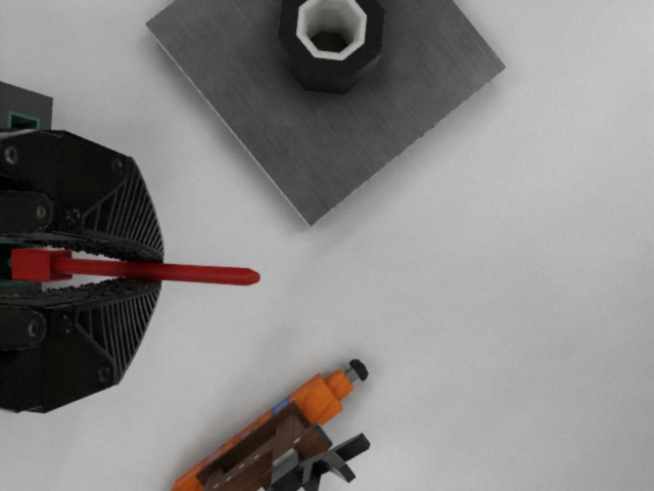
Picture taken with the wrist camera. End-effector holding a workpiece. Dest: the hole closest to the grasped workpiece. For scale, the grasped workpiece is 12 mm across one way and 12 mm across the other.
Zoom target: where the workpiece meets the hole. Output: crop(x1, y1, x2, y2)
crop(0, 200, 130, 330)
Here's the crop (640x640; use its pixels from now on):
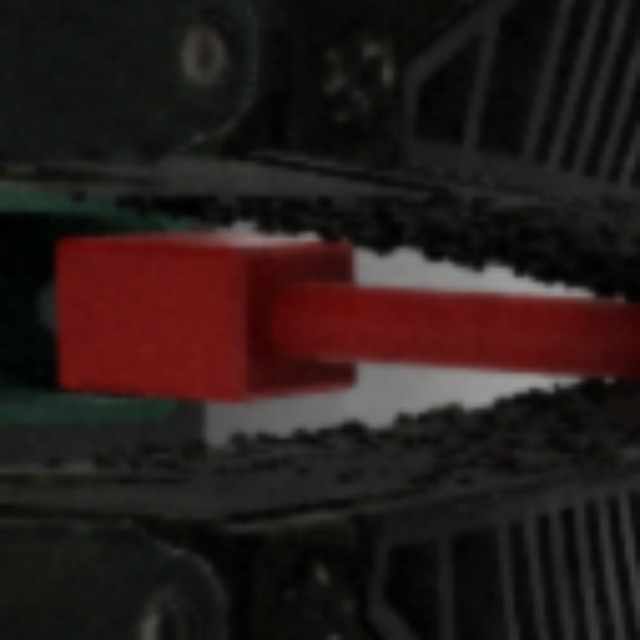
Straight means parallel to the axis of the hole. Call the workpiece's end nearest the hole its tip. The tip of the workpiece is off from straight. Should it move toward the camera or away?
away
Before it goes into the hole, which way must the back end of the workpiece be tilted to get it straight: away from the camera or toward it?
The back end must be tilted 5° toward the camera.
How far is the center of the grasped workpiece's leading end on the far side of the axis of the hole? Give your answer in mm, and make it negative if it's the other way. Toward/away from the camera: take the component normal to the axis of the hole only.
-5
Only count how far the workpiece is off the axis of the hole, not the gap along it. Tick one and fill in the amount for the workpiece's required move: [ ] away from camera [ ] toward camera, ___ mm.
Away from camera, 5 mm
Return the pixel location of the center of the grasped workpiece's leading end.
[56, 305]
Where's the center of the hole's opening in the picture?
[76, 307]
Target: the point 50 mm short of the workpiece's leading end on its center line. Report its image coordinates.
[530, 334]
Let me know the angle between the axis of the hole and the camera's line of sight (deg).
33 deg
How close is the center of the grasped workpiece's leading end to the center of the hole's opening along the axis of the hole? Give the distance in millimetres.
5 mm
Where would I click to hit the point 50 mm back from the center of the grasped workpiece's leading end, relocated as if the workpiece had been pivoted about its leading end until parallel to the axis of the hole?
[479, 335]
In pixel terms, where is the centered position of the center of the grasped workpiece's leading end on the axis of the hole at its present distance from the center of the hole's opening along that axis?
[110, 310]
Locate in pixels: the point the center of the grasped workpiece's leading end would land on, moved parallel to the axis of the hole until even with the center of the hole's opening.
[22, 302]
